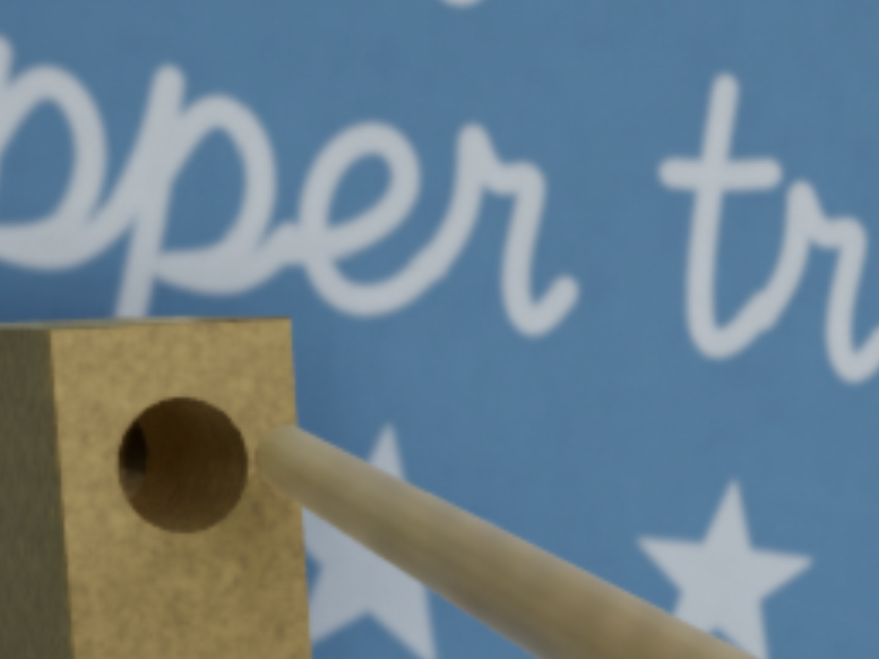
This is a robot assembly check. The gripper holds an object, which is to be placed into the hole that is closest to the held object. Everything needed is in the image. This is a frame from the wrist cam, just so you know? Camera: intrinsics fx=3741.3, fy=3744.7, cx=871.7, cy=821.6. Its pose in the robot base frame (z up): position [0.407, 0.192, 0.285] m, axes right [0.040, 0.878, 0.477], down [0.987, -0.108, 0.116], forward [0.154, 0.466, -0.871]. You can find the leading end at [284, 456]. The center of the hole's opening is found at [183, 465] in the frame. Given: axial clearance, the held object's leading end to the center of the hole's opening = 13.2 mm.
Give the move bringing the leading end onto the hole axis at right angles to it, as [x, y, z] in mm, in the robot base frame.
[0.9, -2.5, 0.0]
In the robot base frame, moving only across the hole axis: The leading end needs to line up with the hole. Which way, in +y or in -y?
-y
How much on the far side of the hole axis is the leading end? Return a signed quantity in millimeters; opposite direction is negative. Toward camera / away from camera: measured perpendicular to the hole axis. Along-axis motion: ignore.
2.4
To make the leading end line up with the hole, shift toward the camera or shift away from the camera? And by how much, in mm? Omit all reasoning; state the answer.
Toward, 2.4 mm
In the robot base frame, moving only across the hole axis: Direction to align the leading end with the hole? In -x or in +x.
+x
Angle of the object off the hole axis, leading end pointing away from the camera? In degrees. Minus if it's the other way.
6
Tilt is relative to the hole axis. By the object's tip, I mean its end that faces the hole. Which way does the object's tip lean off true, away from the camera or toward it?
Away
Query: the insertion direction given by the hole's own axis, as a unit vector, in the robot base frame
[0.00, 0.00, -1.00]
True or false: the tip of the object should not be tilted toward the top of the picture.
True
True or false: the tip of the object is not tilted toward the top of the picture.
False
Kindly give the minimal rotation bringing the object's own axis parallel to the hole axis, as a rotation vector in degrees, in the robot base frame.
[-7, -5, 0]
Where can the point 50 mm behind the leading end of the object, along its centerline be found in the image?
[497, 578]
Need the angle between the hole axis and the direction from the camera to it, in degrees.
18°
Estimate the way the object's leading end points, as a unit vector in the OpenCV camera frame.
[-0.37, -0.22, 0.90]
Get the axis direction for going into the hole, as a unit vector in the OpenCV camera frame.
[-0.48, -0.12, 0.87]
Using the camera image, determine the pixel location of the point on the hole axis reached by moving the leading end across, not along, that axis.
[248, 472]
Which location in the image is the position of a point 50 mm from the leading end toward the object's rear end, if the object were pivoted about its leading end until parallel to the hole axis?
[602, 485]
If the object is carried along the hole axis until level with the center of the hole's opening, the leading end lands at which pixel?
[218, 450]
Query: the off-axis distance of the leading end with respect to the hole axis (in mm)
2.7 mm
